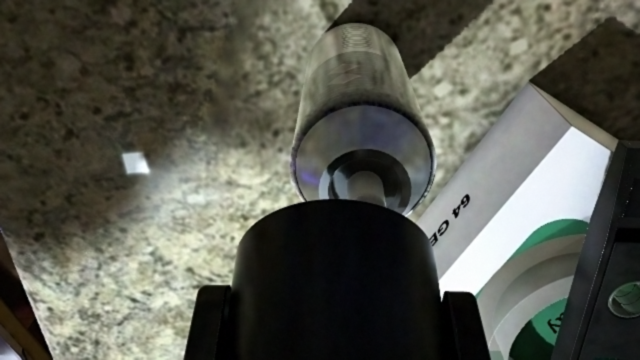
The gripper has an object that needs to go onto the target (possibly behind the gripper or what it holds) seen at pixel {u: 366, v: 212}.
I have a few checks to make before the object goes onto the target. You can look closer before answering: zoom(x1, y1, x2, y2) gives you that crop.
zoom(170, 60, 470, 360)
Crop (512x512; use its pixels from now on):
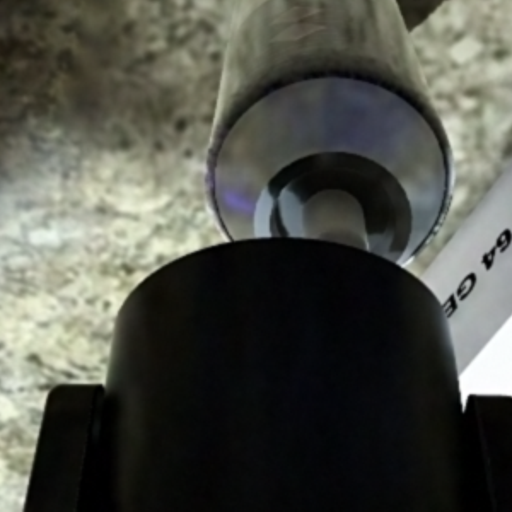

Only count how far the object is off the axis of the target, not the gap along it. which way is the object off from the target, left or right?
left

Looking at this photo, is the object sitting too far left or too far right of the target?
It's sitting too far left.

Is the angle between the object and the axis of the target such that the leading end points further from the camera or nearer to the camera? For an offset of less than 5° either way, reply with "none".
nearer
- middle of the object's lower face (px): (281,349)
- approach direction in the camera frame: [0.03, -0.44, 0.90]
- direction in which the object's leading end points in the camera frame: [0.02, -0.71, 0.70]
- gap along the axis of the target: 27.5 mm
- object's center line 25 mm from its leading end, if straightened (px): (280,459)
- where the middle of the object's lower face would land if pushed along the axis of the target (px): (282,260)
